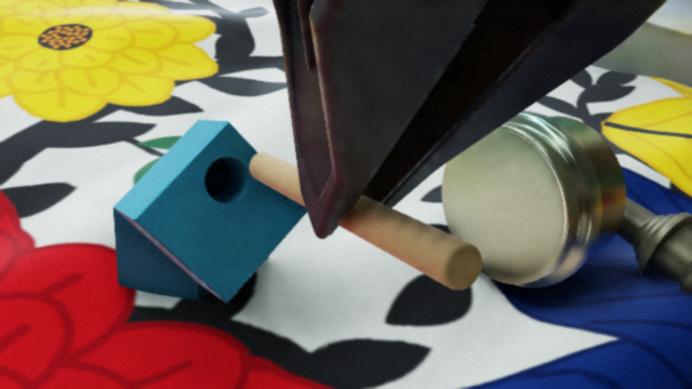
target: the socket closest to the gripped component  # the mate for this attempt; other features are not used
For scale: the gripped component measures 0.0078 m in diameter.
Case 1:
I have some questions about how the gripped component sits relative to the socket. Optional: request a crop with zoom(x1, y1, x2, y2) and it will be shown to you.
zoom(170, 90, 360, 280)
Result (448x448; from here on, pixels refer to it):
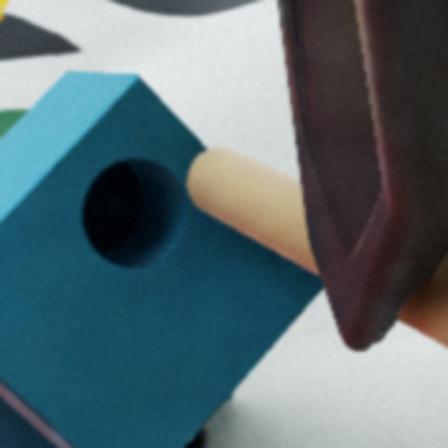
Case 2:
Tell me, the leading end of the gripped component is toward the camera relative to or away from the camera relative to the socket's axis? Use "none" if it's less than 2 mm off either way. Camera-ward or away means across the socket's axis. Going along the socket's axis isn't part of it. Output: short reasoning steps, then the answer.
Leading end at [217, 179], socket at [135, 213]
Gap along the axis ≈ 1.9 mm
Pushed straight in, it lands at [211, 178]
Its miss has a component of 66.2 px away from the camera
Scale that way ≈ 8.34 px/mm
Offset = 66.2 / 8.34 = 7.9 mm
Final answer: Away
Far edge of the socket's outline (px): [186, 224]
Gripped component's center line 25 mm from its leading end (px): [306, 224]
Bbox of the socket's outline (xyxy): [82, 158, 187, 268]
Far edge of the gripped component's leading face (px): [248, 186]
